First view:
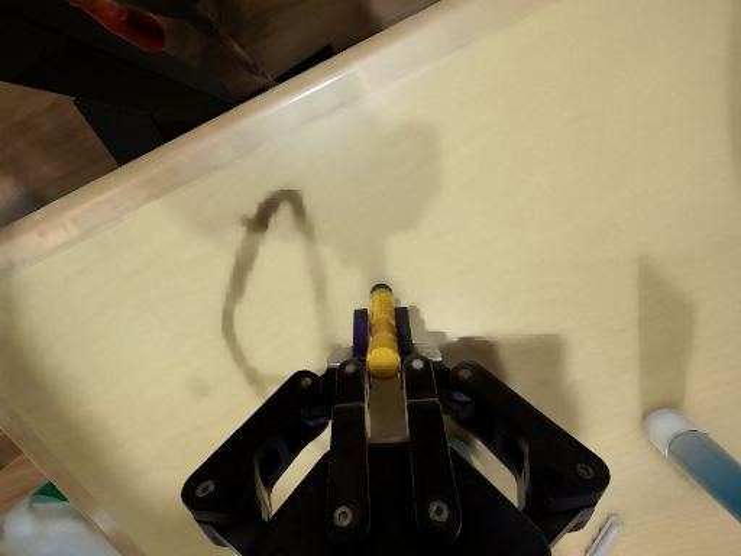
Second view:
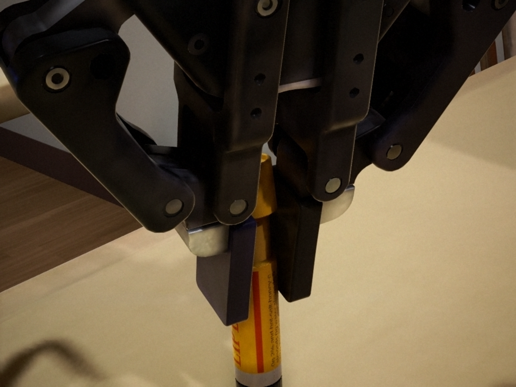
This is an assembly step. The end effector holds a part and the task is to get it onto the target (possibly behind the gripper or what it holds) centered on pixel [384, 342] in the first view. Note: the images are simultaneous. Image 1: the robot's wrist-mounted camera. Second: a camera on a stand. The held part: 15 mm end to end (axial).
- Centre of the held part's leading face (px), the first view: (382, 351)
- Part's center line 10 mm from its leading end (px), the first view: (383, 359)
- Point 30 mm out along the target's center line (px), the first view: (386, 380)
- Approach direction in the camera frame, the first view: [0.01, -0.31, 0.95]
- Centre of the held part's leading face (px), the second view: (250, 211)
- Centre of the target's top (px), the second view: (249, 214)
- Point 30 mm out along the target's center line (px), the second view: (243, 116)
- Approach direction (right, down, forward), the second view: [0.05, 0.91, 0.41]
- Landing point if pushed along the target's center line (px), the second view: (251, 219)
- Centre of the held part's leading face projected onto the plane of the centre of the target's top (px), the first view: (382, 348)

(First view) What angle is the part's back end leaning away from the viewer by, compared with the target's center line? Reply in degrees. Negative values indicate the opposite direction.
-8.6

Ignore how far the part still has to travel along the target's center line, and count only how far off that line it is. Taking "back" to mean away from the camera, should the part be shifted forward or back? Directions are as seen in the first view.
forward

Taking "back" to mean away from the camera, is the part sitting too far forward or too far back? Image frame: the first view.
too far back

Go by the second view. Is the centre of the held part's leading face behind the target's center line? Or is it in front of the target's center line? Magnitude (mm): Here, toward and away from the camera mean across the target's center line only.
3.1 mm in front

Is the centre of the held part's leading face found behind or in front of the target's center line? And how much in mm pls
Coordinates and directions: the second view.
3.1 mm in front
